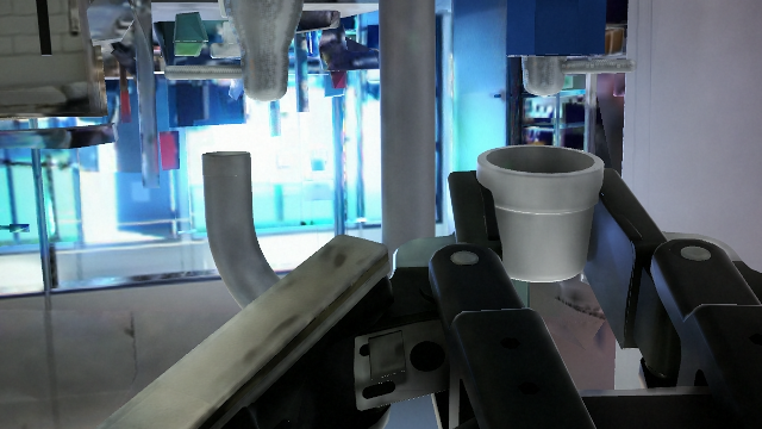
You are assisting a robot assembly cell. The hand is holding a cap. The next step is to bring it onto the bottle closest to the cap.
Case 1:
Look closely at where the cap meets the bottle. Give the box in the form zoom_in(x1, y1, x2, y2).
zoom_in(300, 0, 670, 370)
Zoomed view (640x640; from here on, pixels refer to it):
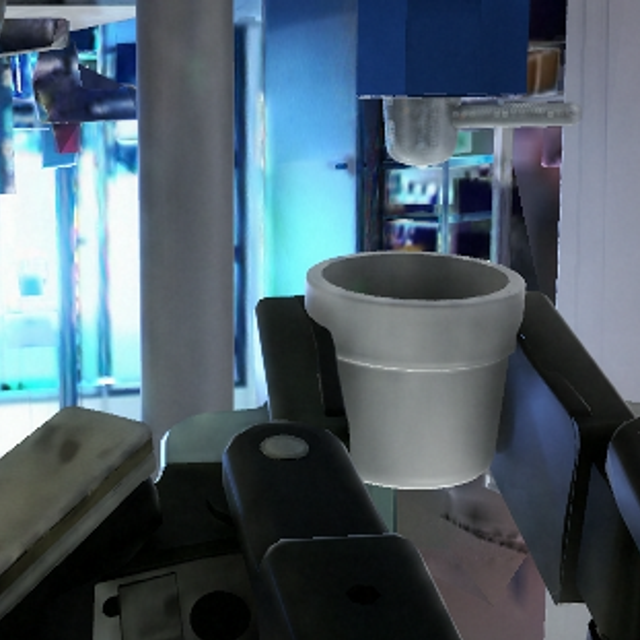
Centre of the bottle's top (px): (439, 97)
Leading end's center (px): (414, 275)
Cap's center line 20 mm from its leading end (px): (404, 434)
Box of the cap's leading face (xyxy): [305, 250, 525, 305]
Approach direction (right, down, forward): [-0.01, -0.99, -0.17]
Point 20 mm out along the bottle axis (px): (436, 269)
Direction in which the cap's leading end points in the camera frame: [-0.01, -0.95, -0.32]
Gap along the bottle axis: 20.5 mm
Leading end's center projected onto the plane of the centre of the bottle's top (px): (417, 97)
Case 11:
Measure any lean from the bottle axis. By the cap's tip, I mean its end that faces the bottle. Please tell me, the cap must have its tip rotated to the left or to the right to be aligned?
To the left.
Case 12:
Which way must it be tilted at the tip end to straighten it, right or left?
left
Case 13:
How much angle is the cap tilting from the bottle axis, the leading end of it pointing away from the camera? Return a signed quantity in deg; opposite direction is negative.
-9
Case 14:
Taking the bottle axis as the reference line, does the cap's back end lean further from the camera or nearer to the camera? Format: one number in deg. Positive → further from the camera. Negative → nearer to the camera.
9
